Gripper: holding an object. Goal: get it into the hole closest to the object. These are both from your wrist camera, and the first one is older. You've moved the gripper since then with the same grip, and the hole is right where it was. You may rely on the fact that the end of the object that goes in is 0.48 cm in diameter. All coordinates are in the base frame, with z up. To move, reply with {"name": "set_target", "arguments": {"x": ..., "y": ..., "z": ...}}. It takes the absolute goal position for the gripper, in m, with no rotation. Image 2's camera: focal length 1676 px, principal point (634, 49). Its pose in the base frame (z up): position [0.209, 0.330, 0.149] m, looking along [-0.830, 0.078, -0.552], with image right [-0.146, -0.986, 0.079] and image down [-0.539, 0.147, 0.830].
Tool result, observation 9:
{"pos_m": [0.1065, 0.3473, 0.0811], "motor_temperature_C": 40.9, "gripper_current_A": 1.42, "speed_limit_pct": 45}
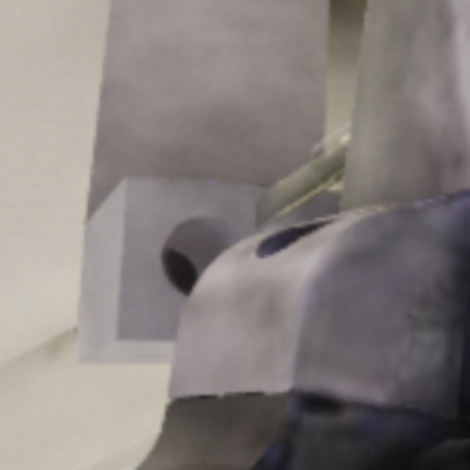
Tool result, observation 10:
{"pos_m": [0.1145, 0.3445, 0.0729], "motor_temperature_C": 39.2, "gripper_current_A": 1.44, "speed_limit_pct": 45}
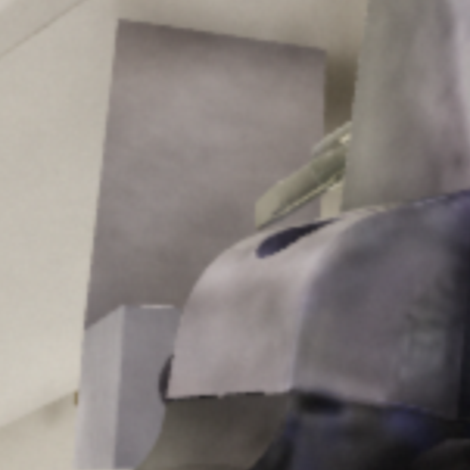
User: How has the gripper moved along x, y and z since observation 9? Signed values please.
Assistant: [0.0080, -0.0028, -0.0082]
